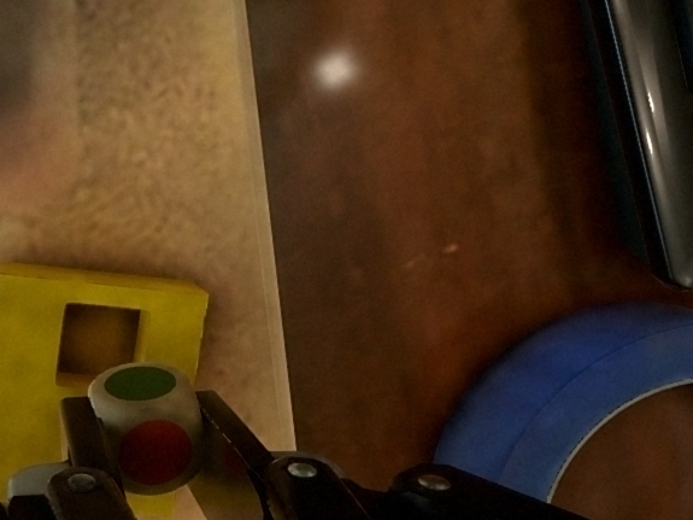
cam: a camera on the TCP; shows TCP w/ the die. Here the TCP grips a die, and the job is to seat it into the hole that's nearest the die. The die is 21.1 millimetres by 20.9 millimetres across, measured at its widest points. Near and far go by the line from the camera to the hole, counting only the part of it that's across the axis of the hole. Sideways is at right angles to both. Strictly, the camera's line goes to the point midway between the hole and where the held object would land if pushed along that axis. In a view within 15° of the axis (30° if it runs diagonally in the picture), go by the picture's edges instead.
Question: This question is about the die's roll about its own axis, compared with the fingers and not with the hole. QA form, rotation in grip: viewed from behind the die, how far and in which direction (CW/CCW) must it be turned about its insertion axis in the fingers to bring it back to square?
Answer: 6° CW

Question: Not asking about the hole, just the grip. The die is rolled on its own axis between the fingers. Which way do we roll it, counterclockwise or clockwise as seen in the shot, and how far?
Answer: Clockwise, 6°

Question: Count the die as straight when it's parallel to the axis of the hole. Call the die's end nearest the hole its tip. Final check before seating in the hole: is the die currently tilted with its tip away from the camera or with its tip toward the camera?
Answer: It is tilted with its tip 7° toward the camera.

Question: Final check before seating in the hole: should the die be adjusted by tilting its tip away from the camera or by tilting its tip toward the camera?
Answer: It should be adjusted by tilting its tip 7° away from the camera.

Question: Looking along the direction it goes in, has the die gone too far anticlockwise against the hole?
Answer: Yes

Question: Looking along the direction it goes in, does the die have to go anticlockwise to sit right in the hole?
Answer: No

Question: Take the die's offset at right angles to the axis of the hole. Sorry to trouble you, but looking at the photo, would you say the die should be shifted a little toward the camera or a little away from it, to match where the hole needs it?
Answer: toward

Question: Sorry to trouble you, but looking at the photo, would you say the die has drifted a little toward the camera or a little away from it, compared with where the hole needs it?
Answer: away

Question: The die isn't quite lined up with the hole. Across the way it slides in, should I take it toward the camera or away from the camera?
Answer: toward
